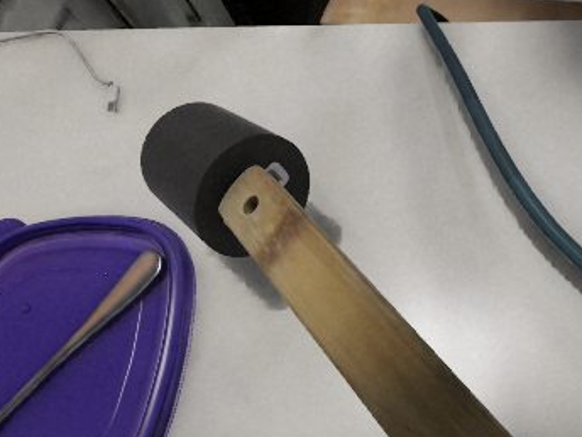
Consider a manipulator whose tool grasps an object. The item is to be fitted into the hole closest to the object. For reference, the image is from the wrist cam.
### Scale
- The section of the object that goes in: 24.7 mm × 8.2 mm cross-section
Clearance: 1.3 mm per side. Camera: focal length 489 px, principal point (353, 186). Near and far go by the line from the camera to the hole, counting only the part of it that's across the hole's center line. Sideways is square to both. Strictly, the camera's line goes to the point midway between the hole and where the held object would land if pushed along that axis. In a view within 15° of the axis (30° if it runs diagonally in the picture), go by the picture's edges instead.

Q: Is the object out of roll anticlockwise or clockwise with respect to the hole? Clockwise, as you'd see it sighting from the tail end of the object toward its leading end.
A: anticlockwise
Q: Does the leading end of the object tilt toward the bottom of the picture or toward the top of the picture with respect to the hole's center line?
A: up
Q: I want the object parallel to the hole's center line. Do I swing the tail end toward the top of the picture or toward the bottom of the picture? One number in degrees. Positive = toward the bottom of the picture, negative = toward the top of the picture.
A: -9
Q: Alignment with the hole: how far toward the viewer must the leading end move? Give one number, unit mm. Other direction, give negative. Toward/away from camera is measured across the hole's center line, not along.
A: -13.5
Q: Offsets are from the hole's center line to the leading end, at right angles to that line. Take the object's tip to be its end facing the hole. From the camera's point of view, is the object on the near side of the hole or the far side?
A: The near side.
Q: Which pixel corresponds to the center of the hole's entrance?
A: (257, 197)
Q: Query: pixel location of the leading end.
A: (238, 186)
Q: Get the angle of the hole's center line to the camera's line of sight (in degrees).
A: 38
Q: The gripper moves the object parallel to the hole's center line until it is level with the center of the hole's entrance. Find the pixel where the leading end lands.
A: (234, 184)
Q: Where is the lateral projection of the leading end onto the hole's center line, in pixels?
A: (261, 200)
